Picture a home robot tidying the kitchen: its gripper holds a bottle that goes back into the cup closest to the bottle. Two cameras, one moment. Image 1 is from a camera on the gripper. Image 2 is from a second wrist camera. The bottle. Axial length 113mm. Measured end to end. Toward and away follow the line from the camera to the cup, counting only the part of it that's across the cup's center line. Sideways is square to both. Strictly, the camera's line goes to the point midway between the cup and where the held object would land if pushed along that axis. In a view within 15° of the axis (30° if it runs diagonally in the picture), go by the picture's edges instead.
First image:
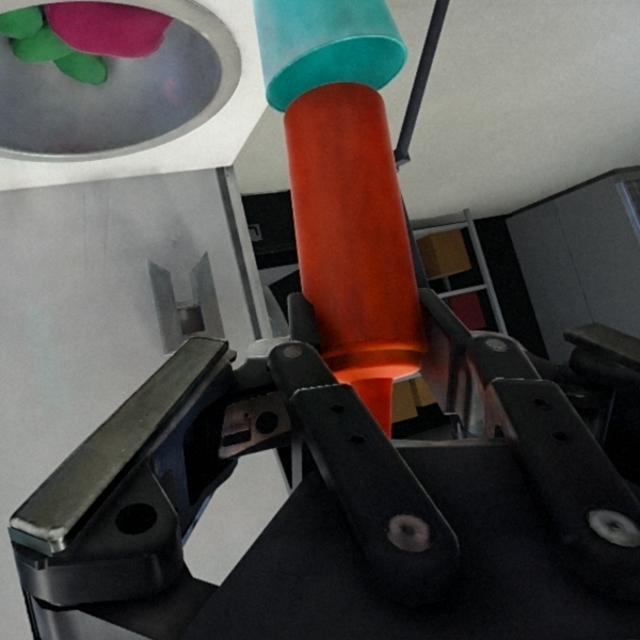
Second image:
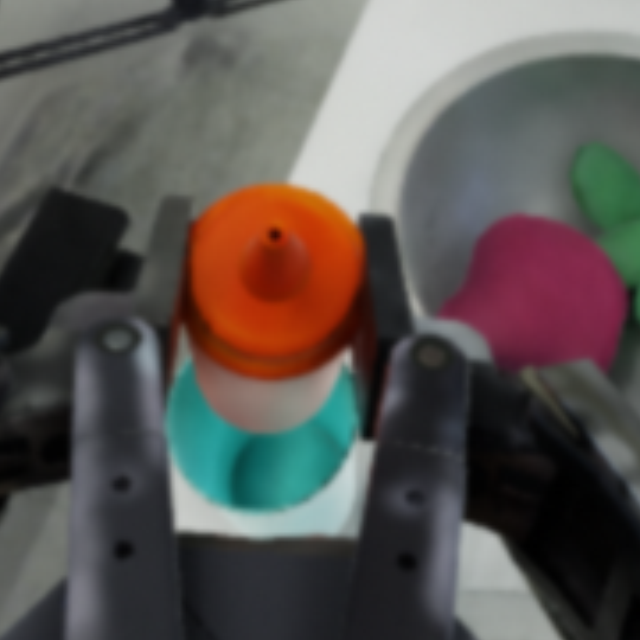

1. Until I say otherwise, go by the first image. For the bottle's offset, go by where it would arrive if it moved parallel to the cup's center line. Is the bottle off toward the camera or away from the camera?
away from the camera

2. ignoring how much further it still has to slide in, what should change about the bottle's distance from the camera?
make it closer

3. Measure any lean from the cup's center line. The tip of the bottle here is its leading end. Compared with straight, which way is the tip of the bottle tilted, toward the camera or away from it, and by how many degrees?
Away from the camera, 13°

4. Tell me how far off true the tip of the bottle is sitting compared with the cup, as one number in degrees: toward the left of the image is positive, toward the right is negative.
-6°

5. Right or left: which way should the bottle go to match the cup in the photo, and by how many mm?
Right, 3.8 mm

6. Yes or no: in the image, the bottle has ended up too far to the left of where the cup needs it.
Yes

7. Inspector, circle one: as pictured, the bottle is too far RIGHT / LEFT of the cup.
Left
